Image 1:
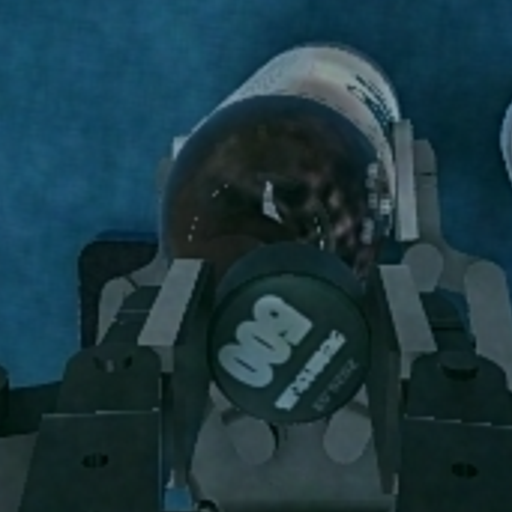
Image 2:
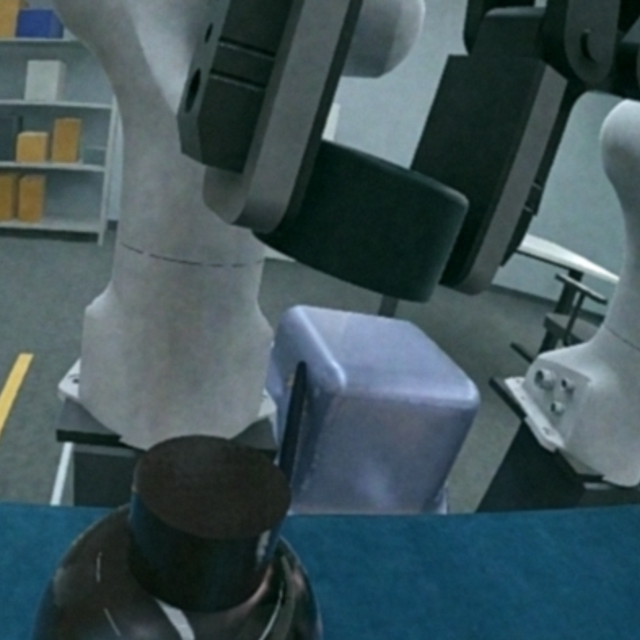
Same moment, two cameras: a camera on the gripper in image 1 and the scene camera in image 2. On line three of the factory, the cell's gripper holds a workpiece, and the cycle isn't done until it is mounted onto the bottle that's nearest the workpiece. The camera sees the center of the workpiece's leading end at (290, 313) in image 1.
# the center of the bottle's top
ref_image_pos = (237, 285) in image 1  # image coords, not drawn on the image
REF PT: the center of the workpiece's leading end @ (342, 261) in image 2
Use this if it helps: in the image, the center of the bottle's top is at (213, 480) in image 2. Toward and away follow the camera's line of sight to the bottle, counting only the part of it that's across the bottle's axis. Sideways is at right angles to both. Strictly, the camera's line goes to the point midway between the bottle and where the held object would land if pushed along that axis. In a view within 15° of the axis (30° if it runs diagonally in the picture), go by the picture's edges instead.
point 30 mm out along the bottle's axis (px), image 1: (207, 344)
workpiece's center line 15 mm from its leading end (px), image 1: (288, 351)
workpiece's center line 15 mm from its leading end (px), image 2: (376, 165)
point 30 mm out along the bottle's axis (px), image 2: (253, 289)
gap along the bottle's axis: 33 mm
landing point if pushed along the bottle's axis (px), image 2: (292, 445)
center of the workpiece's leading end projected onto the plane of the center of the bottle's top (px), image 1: (311, 252)
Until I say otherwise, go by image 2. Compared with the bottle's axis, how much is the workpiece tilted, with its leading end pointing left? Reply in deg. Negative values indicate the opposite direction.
6.3
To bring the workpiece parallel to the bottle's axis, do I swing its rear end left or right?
left
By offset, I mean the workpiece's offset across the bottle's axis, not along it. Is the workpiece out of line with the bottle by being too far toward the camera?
No
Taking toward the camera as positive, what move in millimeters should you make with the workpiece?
15 mm
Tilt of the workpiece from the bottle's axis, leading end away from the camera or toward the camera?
toward
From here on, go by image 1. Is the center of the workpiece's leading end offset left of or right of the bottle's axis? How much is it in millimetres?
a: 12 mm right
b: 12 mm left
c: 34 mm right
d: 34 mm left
a
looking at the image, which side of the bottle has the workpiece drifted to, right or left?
right
